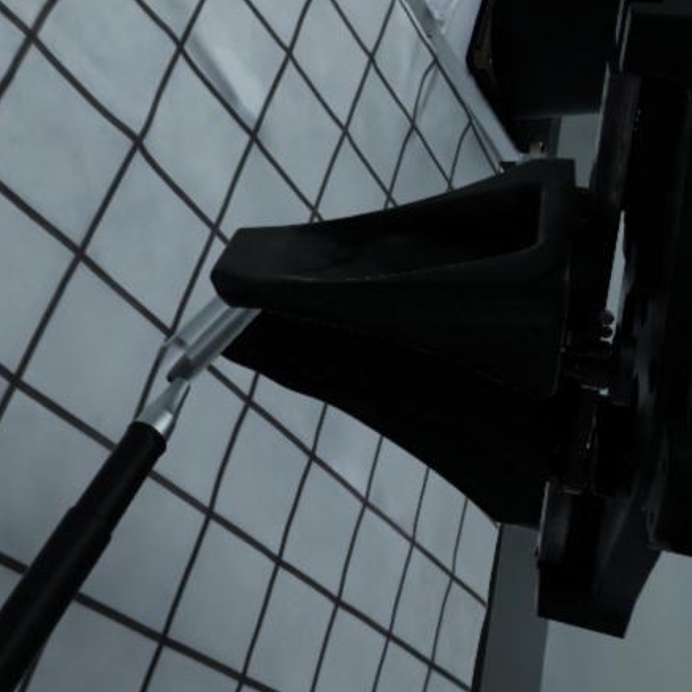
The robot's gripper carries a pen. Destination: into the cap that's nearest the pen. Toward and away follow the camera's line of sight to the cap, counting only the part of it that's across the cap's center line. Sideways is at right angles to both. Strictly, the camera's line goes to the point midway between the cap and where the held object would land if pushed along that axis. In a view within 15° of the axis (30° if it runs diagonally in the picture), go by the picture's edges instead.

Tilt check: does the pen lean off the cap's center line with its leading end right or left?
left
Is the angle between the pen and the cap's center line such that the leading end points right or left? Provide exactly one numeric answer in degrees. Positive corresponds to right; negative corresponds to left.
-9
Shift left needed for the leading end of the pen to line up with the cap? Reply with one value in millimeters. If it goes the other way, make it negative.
3.7
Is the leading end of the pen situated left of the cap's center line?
no
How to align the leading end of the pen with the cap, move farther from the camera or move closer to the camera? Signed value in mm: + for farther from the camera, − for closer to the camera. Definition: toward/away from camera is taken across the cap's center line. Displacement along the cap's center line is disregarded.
-1.1
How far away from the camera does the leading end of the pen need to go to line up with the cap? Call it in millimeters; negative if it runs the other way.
-1.1
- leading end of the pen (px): (183, 383)
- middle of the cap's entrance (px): (175, 364)
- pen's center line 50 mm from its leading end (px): (47, 588)
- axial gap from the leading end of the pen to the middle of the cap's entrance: 1.0 mm
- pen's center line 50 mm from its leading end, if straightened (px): (14, 556)
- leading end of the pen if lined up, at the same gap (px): (173, 367)
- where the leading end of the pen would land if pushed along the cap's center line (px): (186, 380)
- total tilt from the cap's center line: 9°
